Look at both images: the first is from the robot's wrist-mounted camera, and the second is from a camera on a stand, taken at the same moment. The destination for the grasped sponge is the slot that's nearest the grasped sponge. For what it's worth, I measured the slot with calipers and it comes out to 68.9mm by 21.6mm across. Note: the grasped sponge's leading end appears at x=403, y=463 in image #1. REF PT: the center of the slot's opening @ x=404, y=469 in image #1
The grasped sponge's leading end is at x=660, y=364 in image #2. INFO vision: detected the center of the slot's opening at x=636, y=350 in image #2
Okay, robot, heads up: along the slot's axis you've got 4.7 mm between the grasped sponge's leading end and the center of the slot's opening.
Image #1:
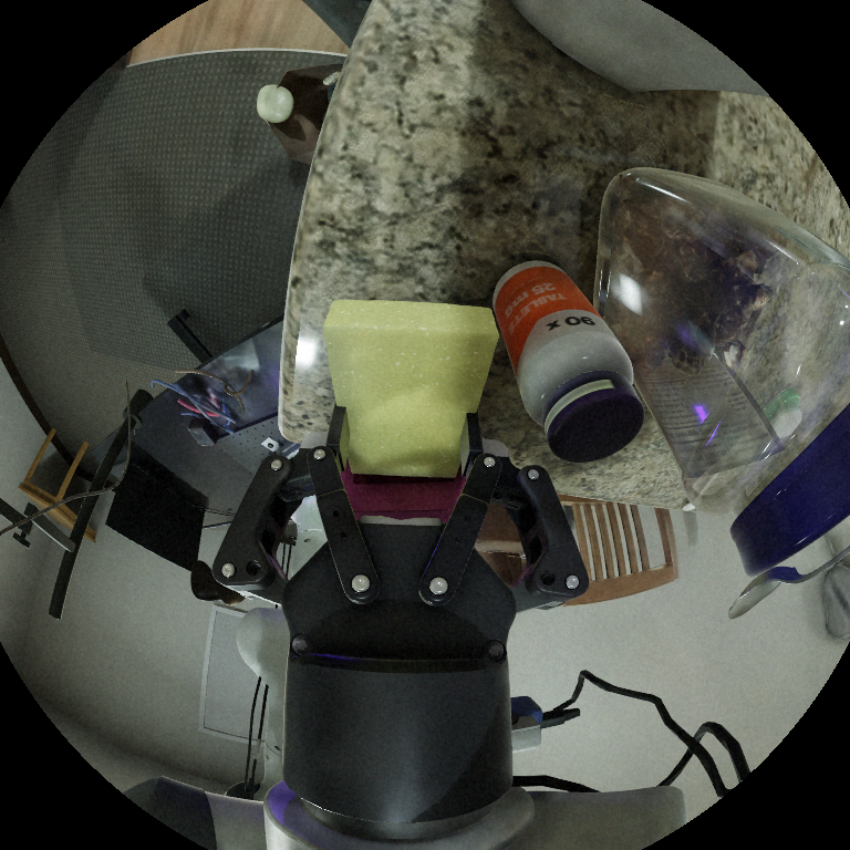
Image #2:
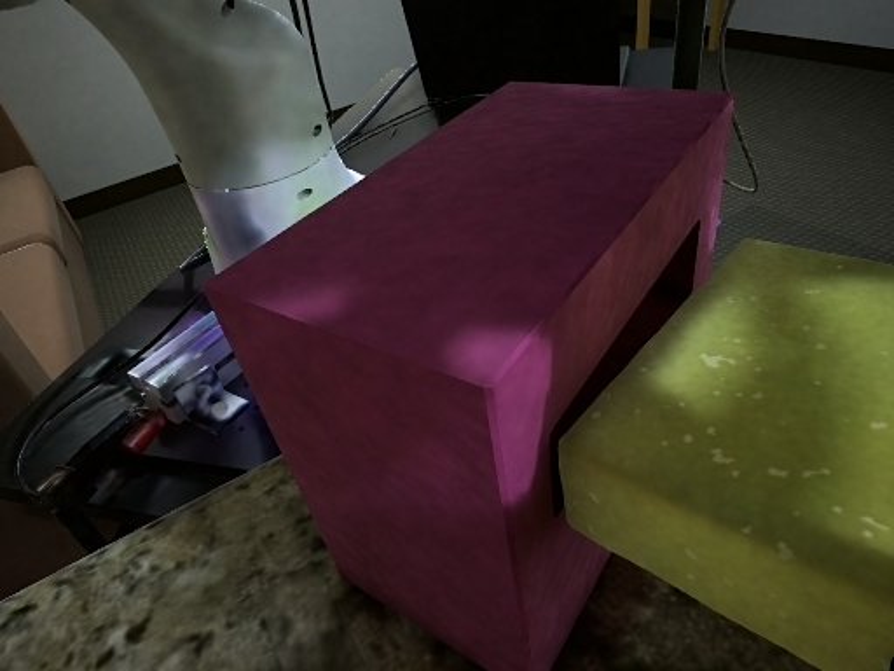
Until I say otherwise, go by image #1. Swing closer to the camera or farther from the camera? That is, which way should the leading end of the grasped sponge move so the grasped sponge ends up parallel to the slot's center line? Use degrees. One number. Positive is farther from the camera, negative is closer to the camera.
-5

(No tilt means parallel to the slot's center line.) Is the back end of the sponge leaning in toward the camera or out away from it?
toward

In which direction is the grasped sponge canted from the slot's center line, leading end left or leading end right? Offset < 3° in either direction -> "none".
left

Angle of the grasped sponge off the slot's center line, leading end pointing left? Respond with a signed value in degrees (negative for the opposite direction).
7

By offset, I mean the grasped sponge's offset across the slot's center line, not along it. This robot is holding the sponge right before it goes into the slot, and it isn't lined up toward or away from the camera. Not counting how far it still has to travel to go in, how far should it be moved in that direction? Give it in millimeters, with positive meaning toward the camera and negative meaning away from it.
+1.7 mm

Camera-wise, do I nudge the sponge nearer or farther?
nearer

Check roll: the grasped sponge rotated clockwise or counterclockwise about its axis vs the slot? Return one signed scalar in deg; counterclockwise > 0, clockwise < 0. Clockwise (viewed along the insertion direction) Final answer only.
0
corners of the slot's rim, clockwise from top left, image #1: x=356, y=457, x=455, y=454, x=457, y=481, x=352, y=484
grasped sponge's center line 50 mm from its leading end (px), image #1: x=406, y=415
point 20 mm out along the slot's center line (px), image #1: x=401, y=452
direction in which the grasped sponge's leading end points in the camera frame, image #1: [-0.08, 0.61, 0.79]
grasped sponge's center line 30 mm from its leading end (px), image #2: x=842, y=426
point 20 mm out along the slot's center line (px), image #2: x=750, y=382
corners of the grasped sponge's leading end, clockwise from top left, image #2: x=741, y=233, x=733, y=314, x=561, y=525, x=550, y=440
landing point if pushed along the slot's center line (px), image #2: x=636, y=357
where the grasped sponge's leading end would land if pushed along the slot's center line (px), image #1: x=404, y=467
